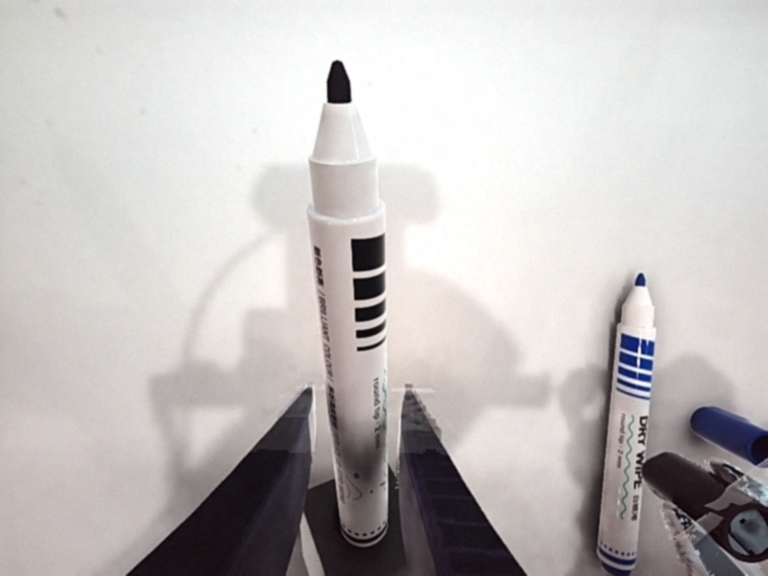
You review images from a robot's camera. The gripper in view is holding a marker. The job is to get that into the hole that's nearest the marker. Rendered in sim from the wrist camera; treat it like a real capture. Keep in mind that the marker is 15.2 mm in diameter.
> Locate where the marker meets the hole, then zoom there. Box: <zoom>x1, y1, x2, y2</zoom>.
<zoom>270, 376, 470, 576</zoom>
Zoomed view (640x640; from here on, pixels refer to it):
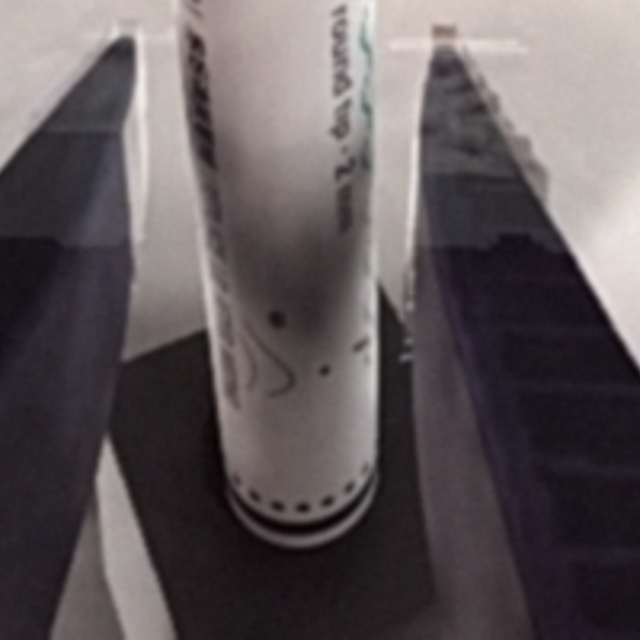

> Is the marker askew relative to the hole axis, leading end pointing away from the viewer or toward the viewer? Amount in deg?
1 degree away

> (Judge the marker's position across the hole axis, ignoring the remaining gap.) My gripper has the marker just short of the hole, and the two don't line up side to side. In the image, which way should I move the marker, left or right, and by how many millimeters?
Left, 2.8 mm

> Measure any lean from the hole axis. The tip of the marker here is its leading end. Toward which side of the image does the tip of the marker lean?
Right

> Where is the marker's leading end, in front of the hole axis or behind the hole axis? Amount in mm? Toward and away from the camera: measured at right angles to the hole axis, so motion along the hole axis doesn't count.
5.3 mm in front

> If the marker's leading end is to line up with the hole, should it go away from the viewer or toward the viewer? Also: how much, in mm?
5.3 mm away
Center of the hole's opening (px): [278, 448]
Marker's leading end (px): [303, 493]
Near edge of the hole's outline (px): [274, 530]
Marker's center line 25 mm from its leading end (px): [294, 348]
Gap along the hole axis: 1.2 mm
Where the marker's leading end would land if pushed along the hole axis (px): [303, 499]
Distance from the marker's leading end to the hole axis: 6.0 mm
